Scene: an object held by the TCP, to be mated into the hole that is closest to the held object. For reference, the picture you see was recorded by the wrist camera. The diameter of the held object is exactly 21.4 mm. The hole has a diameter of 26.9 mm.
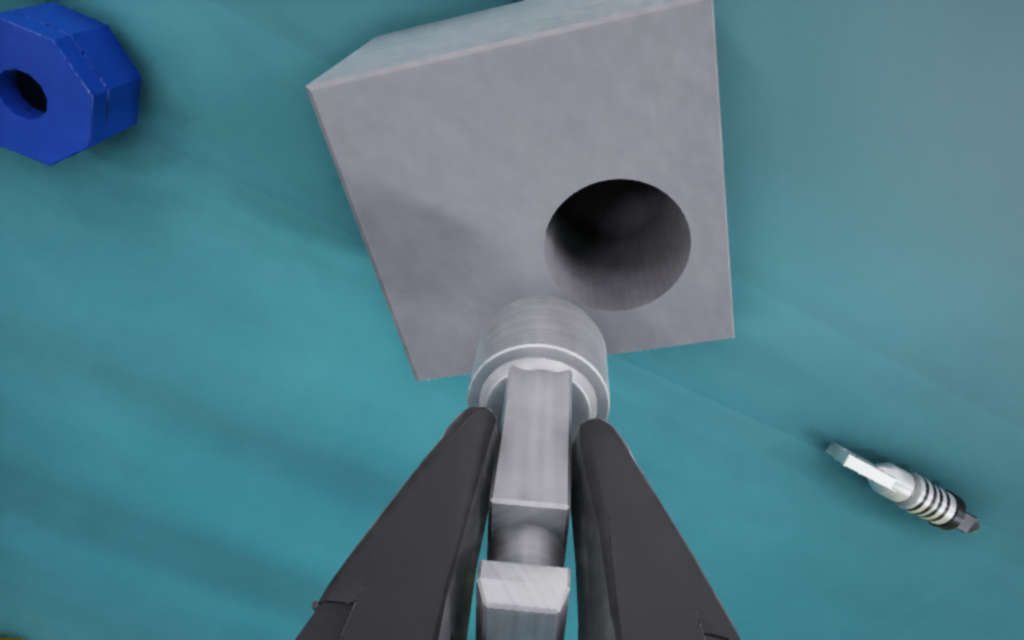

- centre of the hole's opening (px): (616, 248)
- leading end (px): (542, 345)
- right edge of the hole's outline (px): (690, 246)
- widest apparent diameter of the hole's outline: 148 px
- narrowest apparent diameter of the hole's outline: 130 px
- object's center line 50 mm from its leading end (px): (522, 598)
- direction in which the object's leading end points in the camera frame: [0.08, -0.50, 0.86]
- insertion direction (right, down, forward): [0.08, -0.53, 0.84]
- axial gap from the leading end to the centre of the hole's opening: 19 mm
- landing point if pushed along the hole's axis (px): (546, 291)
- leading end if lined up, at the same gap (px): (622, 299)
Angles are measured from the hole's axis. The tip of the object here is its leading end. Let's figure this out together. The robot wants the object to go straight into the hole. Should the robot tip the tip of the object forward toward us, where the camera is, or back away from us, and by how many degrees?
Forward toward us, 2.1 degrees.
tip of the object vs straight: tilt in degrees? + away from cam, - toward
+2.1°
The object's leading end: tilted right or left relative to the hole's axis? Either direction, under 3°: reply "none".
none
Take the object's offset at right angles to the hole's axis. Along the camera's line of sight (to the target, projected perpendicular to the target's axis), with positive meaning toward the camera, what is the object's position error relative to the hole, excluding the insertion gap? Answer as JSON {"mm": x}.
{"mm": -9}
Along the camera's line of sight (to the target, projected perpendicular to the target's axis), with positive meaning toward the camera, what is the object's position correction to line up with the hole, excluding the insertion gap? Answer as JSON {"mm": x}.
{"mm": 9}
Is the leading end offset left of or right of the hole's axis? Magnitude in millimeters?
left, 13 mm
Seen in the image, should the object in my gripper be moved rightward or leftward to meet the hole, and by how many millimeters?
Rightward, 13 mm
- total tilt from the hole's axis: 2.1°
